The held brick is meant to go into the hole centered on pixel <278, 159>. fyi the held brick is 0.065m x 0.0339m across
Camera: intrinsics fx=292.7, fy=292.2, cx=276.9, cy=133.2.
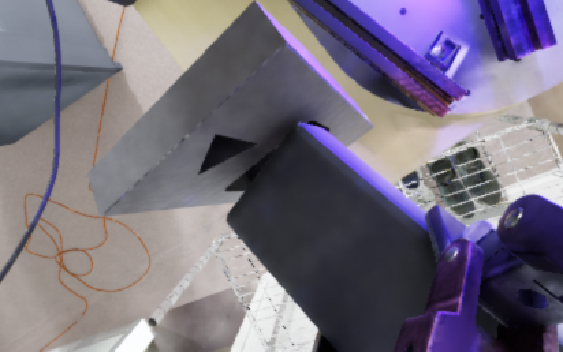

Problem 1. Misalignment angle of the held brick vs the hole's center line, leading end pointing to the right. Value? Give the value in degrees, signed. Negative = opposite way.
-15
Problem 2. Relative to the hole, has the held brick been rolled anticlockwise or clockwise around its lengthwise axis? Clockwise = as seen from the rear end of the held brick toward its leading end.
anticlockwise
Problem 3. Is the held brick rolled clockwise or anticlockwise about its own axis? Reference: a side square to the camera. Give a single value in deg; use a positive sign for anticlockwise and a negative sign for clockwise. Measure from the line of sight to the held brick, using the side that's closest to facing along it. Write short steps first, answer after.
Across its leading end, its midline runs from (238, 211) to (306, 122)
Square to the camera, that would run from (229, 212) to (311, 127)
So it's rolled about 21° anticlockwise
Final answer: 21
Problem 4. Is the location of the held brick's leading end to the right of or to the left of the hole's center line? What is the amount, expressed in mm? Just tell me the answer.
left, 6.3 mm
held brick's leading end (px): (270, 169)
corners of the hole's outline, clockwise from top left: (220, 192), (311, 118), (332, 130), (254, 190)
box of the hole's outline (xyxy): [220, 118, 332, 192]
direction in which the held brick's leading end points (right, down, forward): [-0.69, -0.62, 0.37]
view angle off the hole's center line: 72°
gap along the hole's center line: 8.4 mm
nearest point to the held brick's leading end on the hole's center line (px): (285, 171)
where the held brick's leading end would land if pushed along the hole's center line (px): (263, 156)
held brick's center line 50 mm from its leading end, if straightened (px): (323, 258)
